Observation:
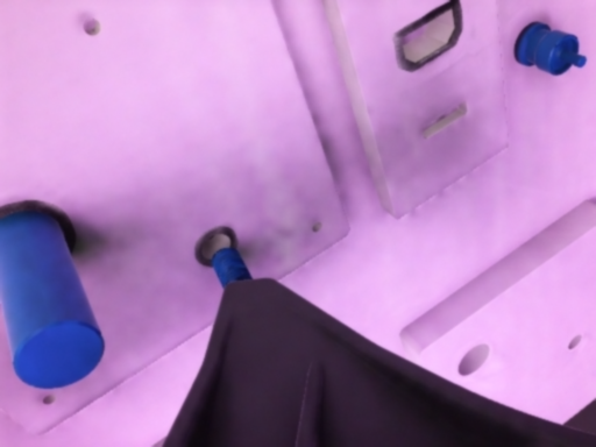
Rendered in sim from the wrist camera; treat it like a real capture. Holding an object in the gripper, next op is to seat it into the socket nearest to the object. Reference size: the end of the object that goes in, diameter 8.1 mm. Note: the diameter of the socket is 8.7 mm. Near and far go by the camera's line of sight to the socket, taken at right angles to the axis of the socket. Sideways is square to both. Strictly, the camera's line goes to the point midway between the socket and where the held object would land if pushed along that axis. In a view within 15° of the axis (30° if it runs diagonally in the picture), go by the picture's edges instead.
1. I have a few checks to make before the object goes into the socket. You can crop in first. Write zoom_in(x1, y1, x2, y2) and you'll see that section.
zoom_in(140, 190, 260, 310)
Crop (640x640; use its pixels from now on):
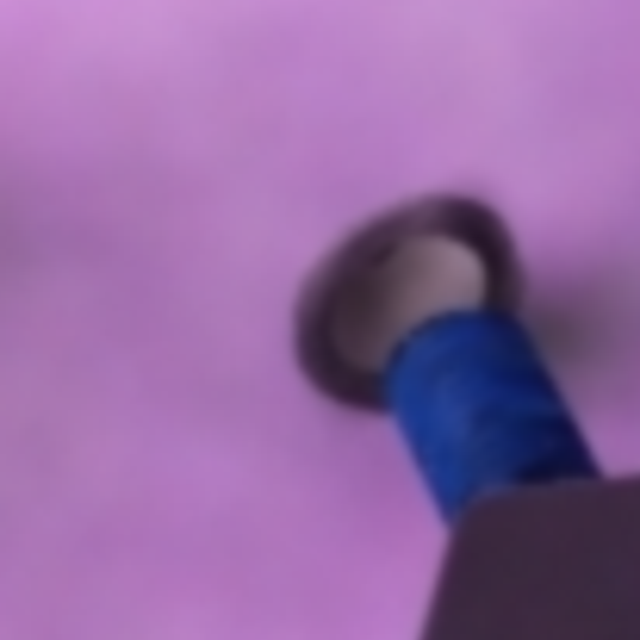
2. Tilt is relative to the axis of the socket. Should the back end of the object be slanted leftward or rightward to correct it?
It should be slanted rightward.
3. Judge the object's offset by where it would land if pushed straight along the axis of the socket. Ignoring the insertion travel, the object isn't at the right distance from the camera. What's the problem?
It's too far from the camera.
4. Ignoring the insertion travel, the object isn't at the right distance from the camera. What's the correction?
Bring it closer to the camera.
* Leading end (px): (457, 365)
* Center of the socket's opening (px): (411, 309)
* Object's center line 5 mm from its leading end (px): (485, 422)
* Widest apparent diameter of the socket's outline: 170 px
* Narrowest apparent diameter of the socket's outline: 129 px
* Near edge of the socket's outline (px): (372, 256)
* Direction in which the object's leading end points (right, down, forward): [-0.38, -0.53, 0.75]
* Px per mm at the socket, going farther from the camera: 14.7
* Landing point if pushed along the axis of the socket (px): (433, 333)
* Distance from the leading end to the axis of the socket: 2.2 mm
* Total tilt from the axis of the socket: 6 deg
